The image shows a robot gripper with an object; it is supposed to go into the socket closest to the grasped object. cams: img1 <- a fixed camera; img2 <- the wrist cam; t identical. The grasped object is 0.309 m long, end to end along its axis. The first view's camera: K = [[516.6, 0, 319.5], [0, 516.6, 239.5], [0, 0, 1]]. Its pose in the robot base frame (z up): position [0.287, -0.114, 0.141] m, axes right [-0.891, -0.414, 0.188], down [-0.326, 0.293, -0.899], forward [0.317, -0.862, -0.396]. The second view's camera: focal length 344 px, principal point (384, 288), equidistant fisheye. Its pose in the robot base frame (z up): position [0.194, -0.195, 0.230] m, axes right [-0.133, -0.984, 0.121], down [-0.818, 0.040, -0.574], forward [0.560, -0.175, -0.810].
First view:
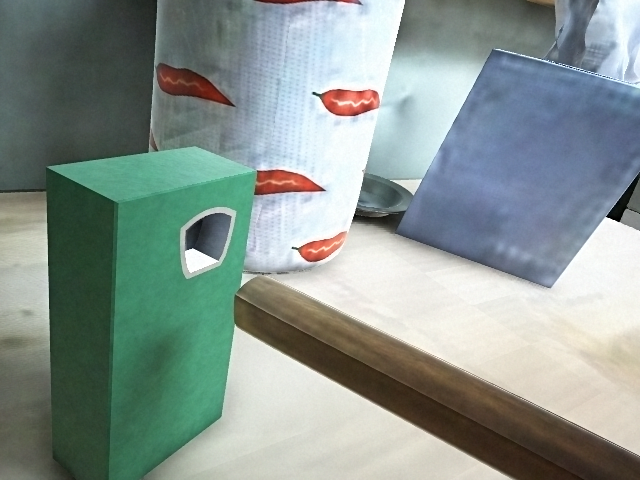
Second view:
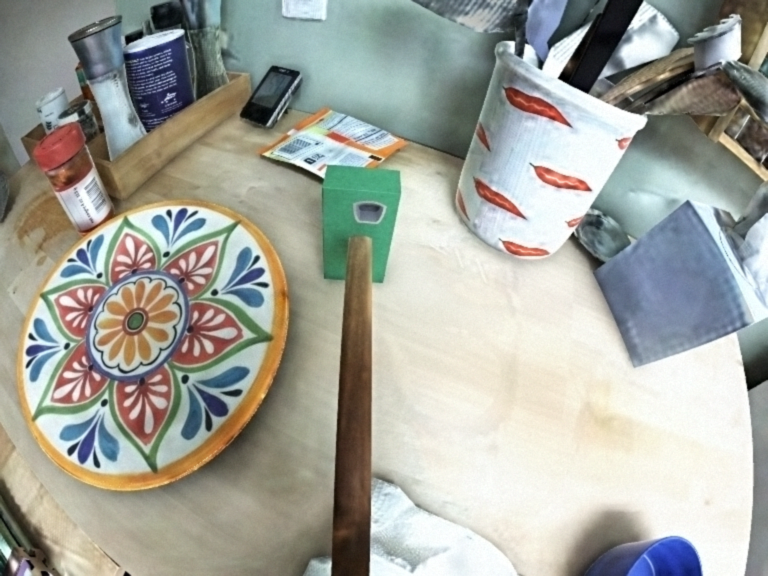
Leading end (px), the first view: (248, 298)
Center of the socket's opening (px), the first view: (207, 241)
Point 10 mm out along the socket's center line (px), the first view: (234, 254)
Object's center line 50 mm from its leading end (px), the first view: (422, 391)
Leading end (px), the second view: (360, 241)
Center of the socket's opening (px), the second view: (369, 212)
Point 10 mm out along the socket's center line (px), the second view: (368, 222)
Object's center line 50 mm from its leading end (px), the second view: (357, 309)
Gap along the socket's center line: 20 mm
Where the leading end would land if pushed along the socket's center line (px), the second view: (361, 220)
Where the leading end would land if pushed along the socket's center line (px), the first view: (193, 269)
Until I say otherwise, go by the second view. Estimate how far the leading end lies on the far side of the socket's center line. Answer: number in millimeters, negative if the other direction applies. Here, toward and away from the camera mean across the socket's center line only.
+7
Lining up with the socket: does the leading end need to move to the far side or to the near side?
Near side
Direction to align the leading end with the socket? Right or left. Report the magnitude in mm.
Right, 5 mm
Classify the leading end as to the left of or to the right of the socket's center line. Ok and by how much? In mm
Left, 5 mm
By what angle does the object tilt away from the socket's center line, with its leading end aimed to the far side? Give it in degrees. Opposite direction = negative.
-0.3
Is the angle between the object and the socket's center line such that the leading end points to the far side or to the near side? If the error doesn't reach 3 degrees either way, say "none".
none
